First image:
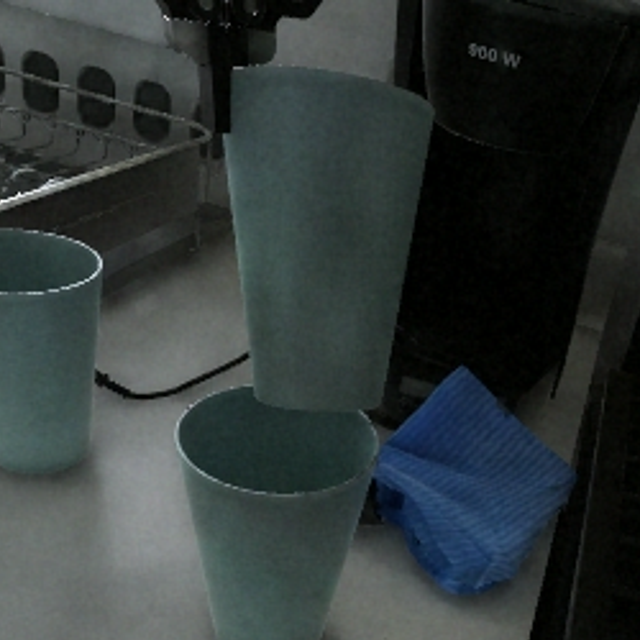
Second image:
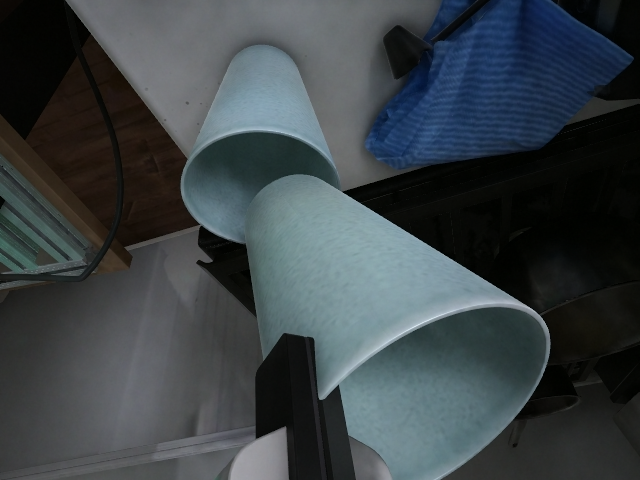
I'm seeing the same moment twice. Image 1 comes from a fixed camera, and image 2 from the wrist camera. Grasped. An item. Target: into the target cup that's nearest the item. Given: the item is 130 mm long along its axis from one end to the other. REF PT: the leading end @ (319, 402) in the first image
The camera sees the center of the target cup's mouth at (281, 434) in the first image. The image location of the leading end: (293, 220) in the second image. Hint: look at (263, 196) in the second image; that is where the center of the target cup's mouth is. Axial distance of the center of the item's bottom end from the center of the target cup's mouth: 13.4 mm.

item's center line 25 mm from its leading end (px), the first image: (321, 347)
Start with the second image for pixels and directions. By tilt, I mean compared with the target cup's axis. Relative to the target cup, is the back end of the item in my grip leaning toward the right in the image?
Yes
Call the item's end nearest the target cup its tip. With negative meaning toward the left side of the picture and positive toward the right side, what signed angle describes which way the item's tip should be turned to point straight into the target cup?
+15.2°
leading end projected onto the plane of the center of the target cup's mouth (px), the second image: (292, 203)
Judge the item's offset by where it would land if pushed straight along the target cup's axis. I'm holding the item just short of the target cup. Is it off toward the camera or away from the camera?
It's off away from the camera.
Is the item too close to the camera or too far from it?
Too far
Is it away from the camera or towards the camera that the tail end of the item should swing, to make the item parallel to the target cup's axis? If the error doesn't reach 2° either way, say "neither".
away
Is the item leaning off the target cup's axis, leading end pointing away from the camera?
yes
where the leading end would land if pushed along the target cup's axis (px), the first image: (317, 427)
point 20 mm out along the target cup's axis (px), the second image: (262, 223)
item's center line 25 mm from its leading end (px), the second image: (308, 242)
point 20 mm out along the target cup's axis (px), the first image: (284, 396)
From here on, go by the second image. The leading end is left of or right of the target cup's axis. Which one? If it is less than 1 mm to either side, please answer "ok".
right
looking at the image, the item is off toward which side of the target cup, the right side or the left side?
the right side
